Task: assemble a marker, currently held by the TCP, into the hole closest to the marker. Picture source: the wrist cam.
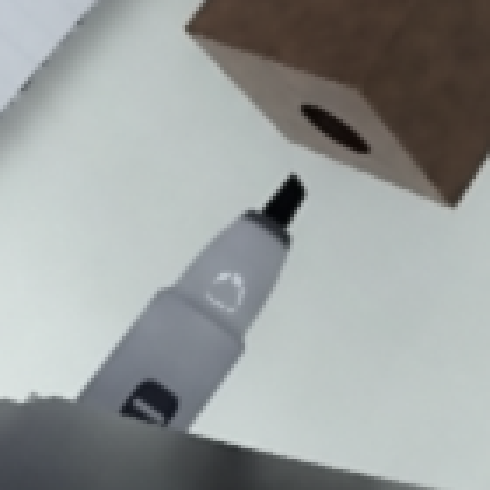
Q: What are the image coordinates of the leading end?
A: [301, 181]
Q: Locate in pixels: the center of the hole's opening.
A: [335, 129]
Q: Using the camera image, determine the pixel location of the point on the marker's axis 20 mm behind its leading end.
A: [228, 282]
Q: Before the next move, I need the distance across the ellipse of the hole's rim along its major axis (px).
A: 84
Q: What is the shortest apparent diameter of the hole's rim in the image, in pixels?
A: 21
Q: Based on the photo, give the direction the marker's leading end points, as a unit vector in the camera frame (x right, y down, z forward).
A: [0.58, -0.74, 0.34]
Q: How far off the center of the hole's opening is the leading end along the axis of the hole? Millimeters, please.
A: 11.1 mm
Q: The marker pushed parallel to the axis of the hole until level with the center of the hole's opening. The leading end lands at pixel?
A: [339, 126]
